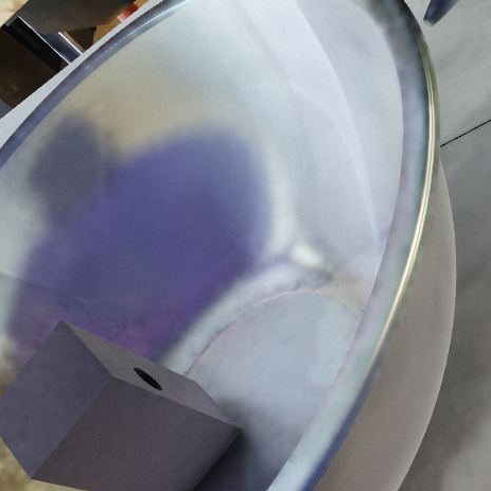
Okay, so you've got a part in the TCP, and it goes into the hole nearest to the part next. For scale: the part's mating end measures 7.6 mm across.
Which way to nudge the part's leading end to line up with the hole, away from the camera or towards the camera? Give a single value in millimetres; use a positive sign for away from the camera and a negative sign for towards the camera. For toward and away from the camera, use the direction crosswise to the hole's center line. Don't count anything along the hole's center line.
3.6

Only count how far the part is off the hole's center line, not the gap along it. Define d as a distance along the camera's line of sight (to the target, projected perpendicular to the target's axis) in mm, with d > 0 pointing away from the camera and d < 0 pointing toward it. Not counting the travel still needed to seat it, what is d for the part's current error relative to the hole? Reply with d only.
-3.6

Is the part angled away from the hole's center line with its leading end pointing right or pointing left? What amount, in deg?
Right, 4 degrees
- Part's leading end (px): (427, 23)
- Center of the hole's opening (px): (148, 378)
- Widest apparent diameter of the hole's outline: 36 px
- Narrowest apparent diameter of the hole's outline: 7 px
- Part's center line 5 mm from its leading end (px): (440, 5)
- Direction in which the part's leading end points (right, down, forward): [-0.57, 0.81, 0.14]
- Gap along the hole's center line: 112.5 mm
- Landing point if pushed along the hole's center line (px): (141, 377)
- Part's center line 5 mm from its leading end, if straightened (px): (441, 6)
